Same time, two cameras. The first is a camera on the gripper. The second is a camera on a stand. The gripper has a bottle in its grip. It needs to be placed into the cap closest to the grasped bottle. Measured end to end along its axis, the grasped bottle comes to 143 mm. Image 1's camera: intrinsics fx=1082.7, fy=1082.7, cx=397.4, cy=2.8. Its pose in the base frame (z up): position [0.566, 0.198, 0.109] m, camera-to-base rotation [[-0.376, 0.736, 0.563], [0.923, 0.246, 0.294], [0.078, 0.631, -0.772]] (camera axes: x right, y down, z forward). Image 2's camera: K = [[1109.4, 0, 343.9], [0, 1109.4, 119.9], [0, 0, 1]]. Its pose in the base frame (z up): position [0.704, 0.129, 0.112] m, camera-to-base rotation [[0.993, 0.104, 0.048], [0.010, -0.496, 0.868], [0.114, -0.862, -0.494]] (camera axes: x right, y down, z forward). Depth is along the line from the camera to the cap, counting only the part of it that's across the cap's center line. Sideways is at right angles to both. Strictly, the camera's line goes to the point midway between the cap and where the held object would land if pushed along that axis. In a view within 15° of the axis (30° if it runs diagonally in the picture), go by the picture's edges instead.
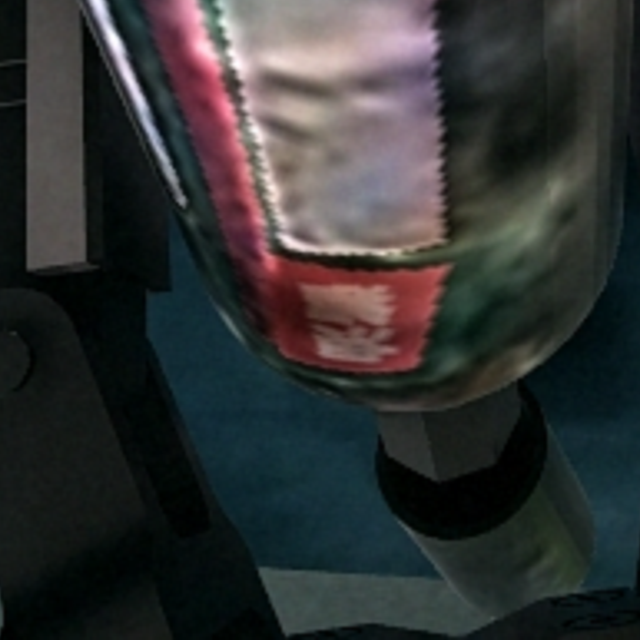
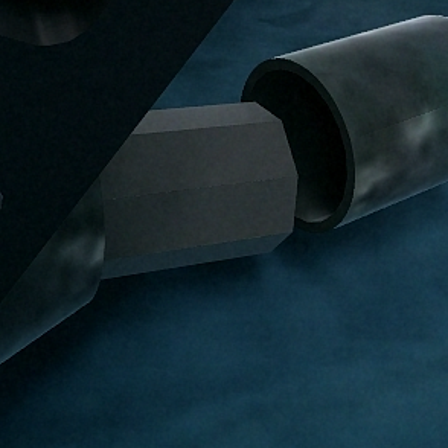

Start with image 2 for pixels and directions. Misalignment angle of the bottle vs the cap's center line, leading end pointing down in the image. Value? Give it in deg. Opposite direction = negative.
+12

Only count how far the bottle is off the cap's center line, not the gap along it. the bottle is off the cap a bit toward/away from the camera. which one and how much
away, 2.3 mm

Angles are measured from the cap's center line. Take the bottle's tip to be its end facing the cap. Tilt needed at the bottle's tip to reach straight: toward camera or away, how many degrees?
Away, 7°

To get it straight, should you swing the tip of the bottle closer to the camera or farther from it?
farther

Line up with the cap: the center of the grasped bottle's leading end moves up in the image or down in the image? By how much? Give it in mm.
Up, 2.7 mm

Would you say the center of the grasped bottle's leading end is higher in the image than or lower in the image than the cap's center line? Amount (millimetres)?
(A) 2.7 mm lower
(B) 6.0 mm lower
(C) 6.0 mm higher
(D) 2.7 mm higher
A
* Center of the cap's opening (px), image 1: (459, 447)
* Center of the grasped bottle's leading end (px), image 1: (446, 408)
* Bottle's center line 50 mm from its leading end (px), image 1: (411, 217)
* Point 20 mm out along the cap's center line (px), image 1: (416, 381)
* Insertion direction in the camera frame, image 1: [0.34, 0.71, 0.61]
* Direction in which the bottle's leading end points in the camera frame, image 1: [0.11, 0.71, 0.69]
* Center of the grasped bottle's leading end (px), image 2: (263, 176)
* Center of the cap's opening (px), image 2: (294, 146)
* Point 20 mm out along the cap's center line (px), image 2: (182, 185)
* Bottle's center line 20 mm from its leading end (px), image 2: (134, 192)
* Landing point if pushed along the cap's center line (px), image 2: (292, 166)
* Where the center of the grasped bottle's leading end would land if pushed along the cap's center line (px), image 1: (457, 425)
